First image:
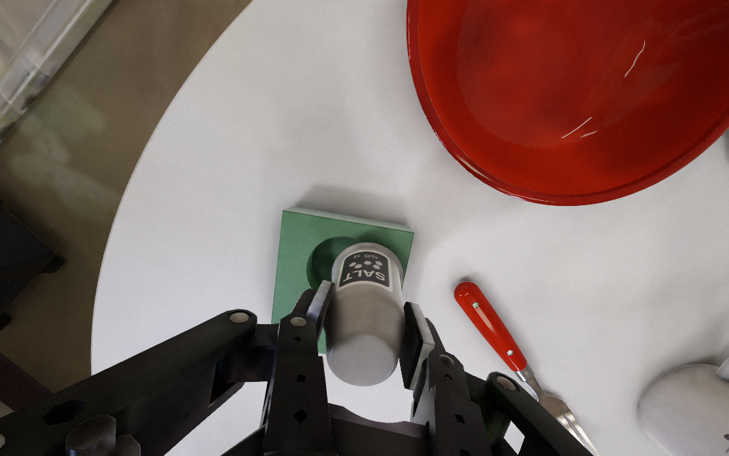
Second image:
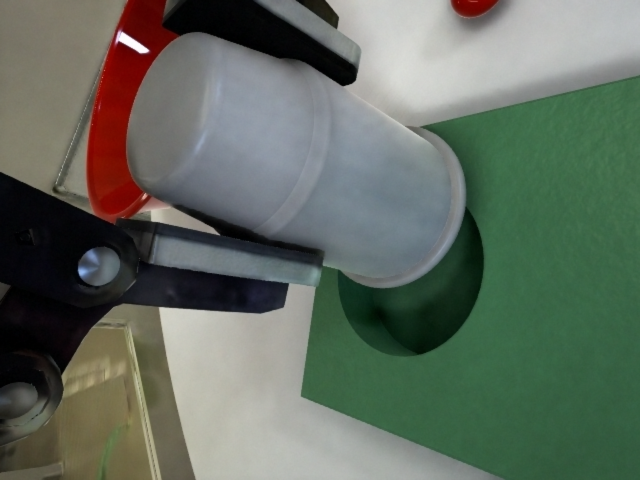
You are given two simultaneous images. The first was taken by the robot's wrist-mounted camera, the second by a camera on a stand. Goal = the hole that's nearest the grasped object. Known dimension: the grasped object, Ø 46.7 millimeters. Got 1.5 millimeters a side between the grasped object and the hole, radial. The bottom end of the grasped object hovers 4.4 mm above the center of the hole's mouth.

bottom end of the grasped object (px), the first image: (367, 274)
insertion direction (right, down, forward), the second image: [0.72, 0.19, 0.66]
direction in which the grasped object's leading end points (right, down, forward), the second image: [0.66, 0.18, 0.73]
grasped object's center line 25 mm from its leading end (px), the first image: (365, 295)
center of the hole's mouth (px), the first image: (342, 271)
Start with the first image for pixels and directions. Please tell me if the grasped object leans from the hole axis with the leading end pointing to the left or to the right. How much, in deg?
1° right
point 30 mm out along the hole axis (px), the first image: (337, 292)
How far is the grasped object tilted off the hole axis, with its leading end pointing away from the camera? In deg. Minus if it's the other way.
-6
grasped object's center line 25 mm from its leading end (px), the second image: (335, 184)
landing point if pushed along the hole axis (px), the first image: (367, 272)
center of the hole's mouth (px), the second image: (400, 266)
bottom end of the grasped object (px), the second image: (390, 207)
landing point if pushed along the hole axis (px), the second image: (399, 211)
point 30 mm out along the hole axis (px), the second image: (324, 247)
